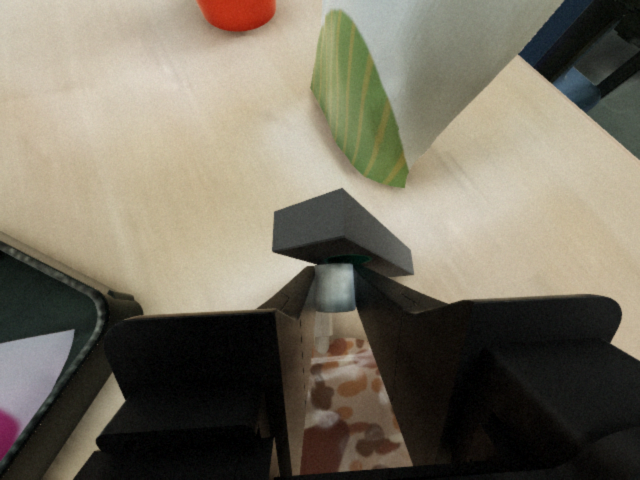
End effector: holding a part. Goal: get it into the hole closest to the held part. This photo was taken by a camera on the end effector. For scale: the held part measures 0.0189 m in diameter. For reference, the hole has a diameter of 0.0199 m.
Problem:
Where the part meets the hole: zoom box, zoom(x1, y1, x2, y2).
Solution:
zoom(270, 220, 400, 350)
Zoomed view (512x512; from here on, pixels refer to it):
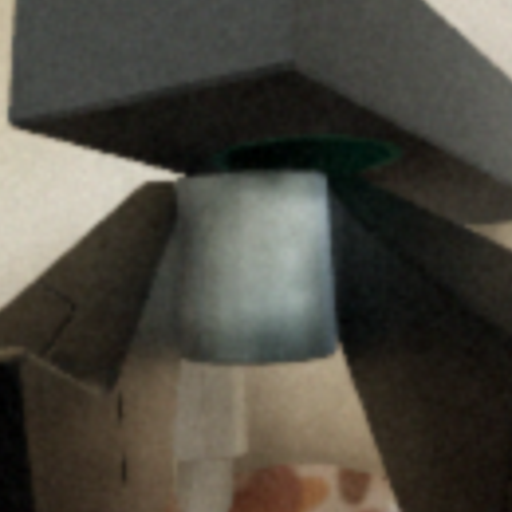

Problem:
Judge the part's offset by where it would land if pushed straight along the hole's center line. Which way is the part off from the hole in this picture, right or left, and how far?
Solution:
Left, 6.9 mm

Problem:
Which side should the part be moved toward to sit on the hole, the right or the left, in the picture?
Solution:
right

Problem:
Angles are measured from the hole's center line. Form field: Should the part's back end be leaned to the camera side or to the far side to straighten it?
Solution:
The back end should be leaned 6° to the camera side.
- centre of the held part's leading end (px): (249, 176)
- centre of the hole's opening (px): (305, 158)
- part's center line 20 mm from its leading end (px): (257, 343)
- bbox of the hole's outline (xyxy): [222, 138, 390, 175]
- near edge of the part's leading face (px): (246, 168)
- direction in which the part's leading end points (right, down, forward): [-0.03, -0.98, 0.21]
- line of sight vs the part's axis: 84°
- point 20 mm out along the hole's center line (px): (314, 332)
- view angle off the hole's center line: 78°
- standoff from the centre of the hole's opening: 1.2 mm
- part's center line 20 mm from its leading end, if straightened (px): (254, 344)
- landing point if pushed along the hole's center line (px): (248, 167)
